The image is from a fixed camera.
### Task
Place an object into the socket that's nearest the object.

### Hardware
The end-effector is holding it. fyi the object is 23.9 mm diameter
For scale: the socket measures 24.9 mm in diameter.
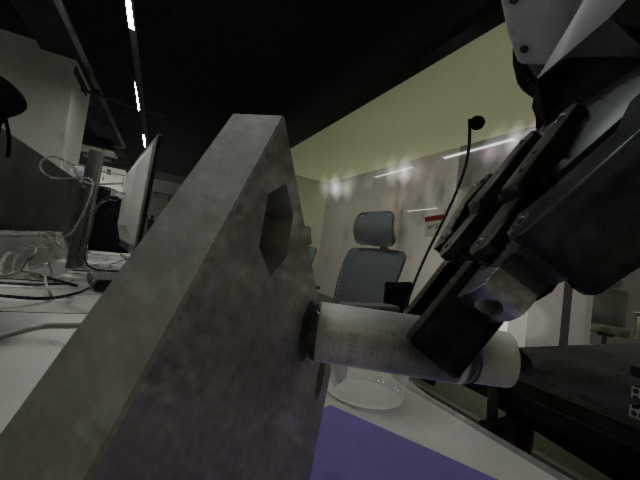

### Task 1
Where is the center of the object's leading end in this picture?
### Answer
(311,329)

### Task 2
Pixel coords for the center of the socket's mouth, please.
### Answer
(307,330)

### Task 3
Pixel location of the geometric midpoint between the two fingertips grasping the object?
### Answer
(420,350)

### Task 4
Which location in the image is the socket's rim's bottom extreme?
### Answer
(301,362)

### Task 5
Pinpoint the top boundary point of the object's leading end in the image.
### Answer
(315,301)

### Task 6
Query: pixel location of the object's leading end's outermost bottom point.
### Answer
(307,359)

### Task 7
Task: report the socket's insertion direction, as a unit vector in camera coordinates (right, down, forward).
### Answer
[-0.97, -0.12, 0.21]

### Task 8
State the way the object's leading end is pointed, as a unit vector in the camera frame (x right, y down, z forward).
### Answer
[-0.99, -0.12, 0.09]

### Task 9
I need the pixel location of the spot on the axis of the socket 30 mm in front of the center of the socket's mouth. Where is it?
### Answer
(380,343)

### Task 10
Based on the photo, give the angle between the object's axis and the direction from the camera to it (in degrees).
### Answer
85°

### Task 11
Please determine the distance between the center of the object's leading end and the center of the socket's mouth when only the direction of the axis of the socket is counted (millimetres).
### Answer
1.8 mm

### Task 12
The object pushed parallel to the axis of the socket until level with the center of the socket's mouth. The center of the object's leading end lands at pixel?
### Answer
(307,329)

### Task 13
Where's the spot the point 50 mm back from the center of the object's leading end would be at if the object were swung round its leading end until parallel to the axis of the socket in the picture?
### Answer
(438,352)

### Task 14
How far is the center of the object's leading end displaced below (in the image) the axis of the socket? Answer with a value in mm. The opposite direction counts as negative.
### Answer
-0.6

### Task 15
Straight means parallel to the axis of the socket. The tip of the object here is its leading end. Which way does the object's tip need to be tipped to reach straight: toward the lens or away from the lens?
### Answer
Away from the lens, by 6°.

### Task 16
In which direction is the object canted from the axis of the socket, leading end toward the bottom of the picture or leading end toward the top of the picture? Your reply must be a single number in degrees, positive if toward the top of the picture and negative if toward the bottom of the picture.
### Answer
-2

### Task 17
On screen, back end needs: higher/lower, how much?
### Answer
Lower, 2°

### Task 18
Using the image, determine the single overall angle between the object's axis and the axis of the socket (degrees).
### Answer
7°
